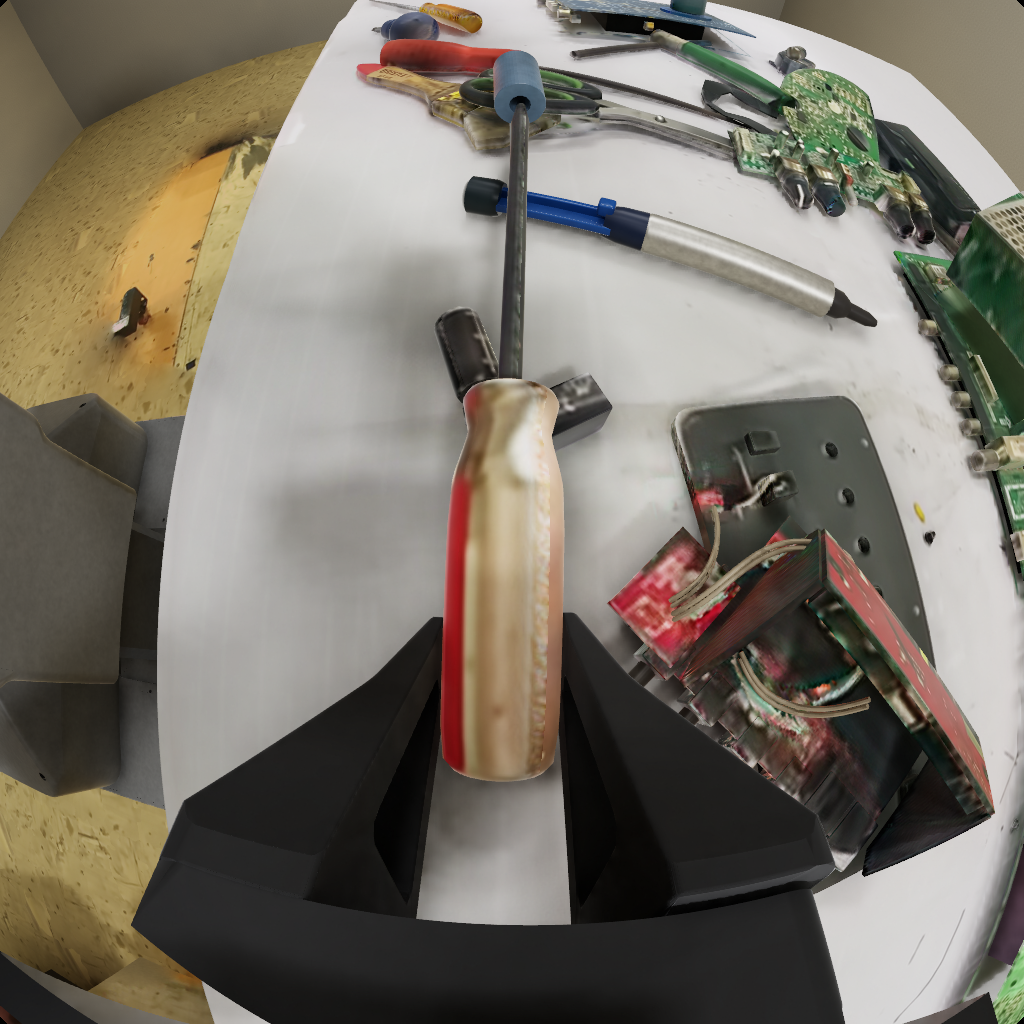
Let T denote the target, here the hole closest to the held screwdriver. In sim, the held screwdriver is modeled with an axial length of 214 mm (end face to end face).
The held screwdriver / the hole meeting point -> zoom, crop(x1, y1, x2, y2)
crop(460, 60, 560, 160)
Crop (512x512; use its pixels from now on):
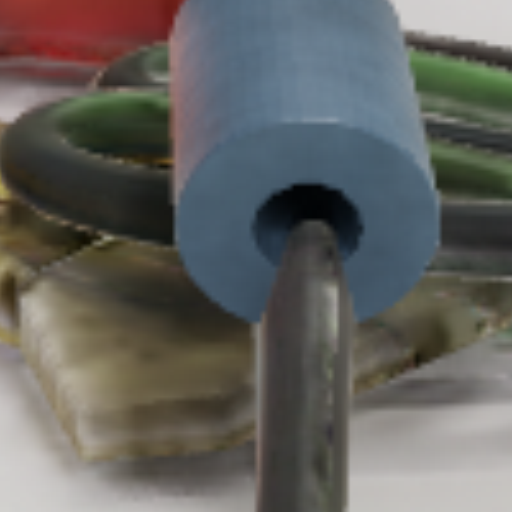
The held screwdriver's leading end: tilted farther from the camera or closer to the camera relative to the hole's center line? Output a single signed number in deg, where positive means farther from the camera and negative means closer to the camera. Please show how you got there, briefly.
If it were straight, the held screwdriver would be seen about 27° from end-on
It's seen about 32° from end-on
Its tail end leans 32 - 27 = 5° farther from the camera, so its leading end points closer to the camera
Final answer: -5
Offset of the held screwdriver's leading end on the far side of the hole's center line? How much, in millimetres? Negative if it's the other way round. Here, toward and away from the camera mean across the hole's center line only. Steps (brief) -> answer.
Leading end at (312, 235), hole at (307, 228)
Gap along the axis ≈ 2.3 mm
Pushed straight in, it lands at (310, 223)
Its miss has a component of 4.6 px closer to the camera
Scale that way ≈ 10.82 px/mm
Offset = 4.6 / 10.82 = 0.4 mm
Final answer: -0.4
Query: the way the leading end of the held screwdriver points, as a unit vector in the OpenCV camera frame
[0.03, -0.98, 0.19]
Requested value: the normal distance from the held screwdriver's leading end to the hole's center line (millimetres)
0.5 mm
